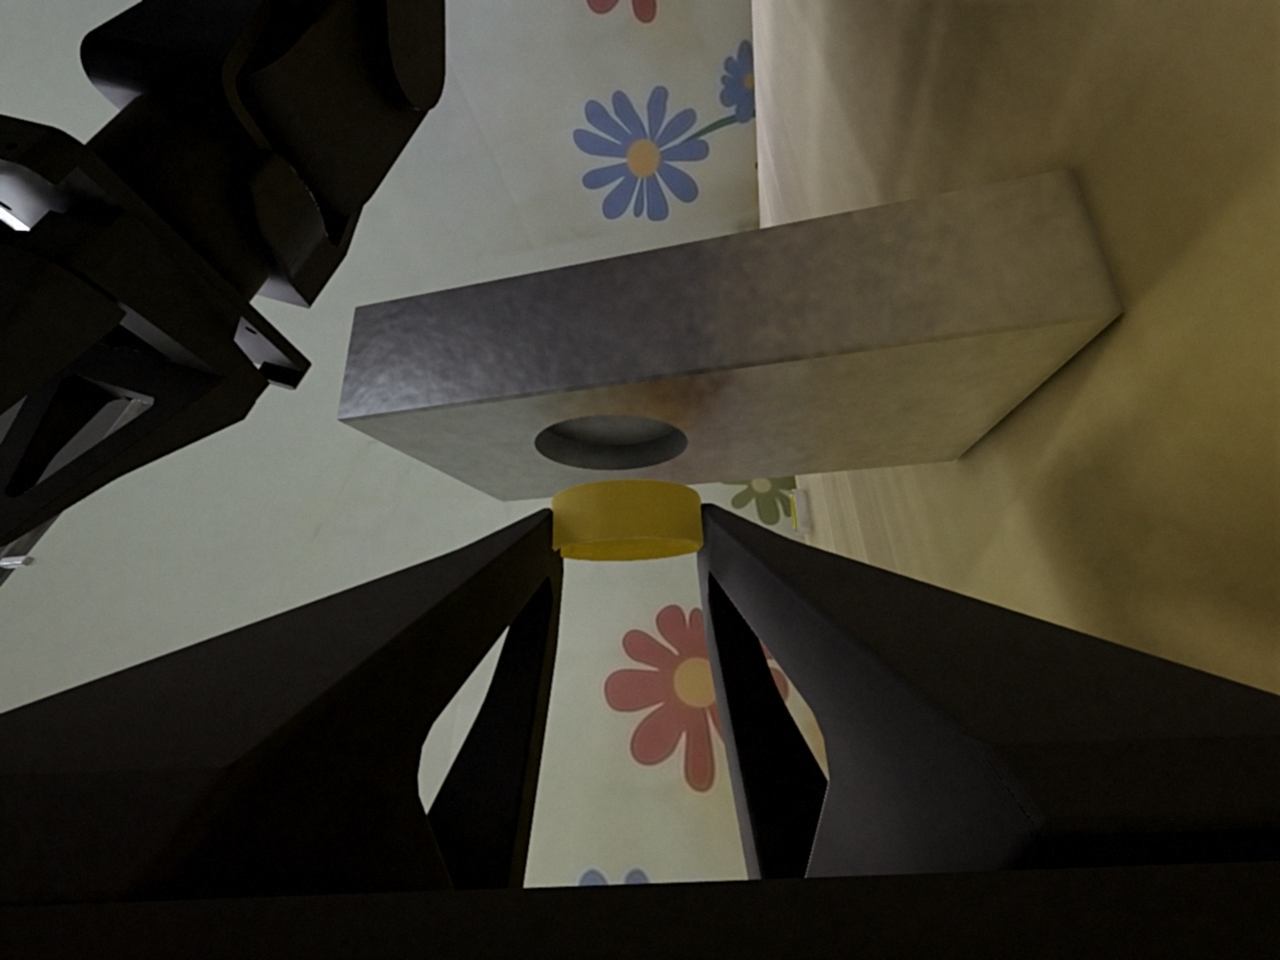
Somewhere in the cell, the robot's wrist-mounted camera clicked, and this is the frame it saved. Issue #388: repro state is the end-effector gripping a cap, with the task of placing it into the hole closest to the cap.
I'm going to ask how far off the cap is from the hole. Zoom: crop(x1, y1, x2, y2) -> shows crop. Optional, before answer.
crop(470, 330, 760, 620)
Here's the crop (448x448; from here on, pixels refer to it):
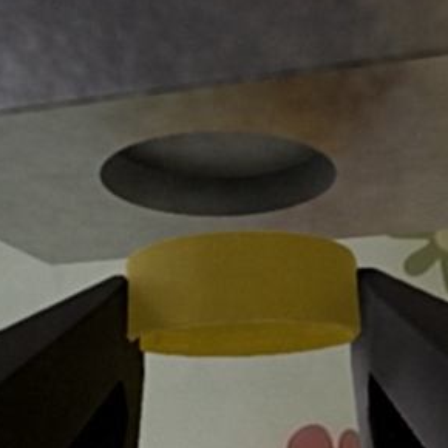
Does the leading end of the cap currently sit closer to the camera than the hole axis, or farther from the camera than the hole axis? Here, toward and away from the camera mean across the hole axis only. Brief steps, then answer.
Leading end at (240, 260), hole at (219, 180)
Gap along the axis ≈ 10.3 mm
Pushed straight in, it lands at (239, 184)
Its miss has a component of 5.0 px farther from the camera
Scale that way ≈ 2.74 px/mm
Offset = 5.0 / 2.74 = 1.8 mm
Answer: Farther
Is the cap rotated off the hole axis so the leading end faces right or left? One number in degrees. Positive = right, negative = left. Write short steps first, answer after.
Leading end at (240, 260)
10 mm back along its center line: (243, 339)
If it were straight, that would be at (242, 339)
The difference has a component of 1.1 px right
At about 8.12 px/mm, that's 1.1 / 8.12 = 0.1 mm
Its back end leans asin(0.1 / 10) = 1° that way, so its leading end points left
Answer: -1
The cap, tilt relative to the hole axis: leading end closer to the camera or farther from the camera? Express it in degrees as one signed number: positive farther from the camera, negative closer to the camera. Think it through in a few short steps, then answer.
If it were straight, the cap would be seen about 75° from end-on
It's seen about 75° from end-on
Its back end leans 75 - 75 = 0°
Answer: 0
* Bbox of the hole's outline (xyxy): [99, 131, 336, 216]
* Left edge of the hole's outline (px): (100, 181)
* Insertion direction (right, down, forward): [-0.03, -0.96, 0.29]
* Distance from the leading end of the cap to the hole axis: 3.2 mm
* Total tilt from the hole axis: 1°
